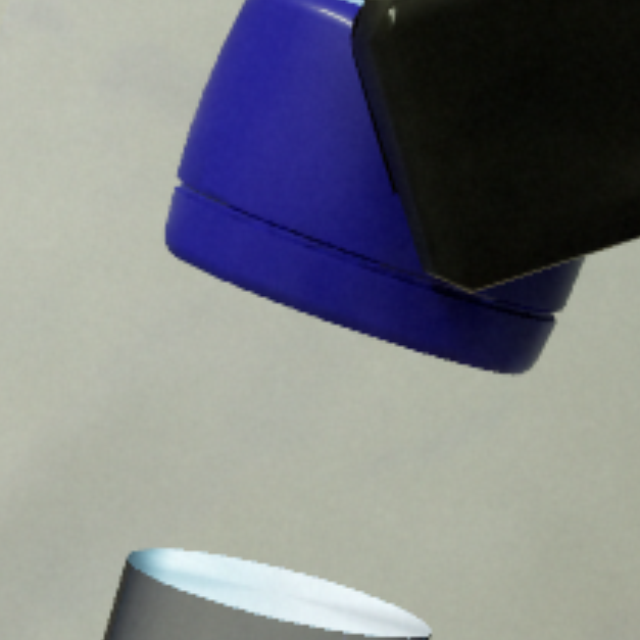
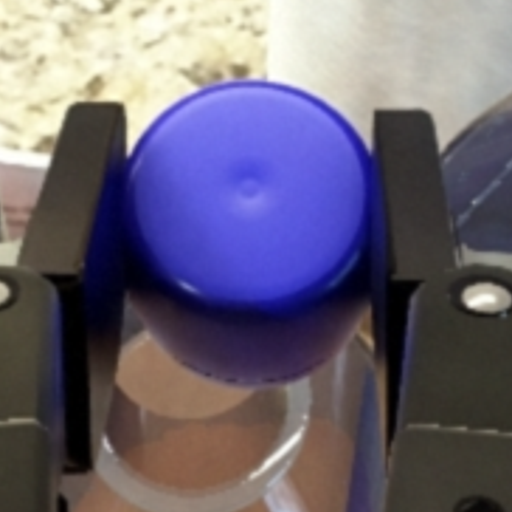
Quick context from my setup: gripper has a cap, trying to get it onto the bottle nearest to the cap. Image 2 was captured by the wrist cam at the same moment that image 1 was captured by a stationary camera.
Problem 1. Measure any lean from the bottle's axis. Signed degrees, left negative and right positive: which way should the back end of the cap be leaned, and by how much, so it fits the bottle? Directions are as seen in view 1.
-6°
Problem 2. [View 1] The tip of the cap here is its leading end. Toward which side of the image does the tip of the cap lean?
Left
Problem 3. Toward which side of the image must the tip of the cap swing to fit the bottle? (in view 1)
Right
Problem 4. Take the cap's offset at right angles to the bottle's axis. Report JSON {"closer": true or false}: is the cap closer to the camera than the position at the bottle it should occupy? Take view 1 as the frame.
{"closer": false}
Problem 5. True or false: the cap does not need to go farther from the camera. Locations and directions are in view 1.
True
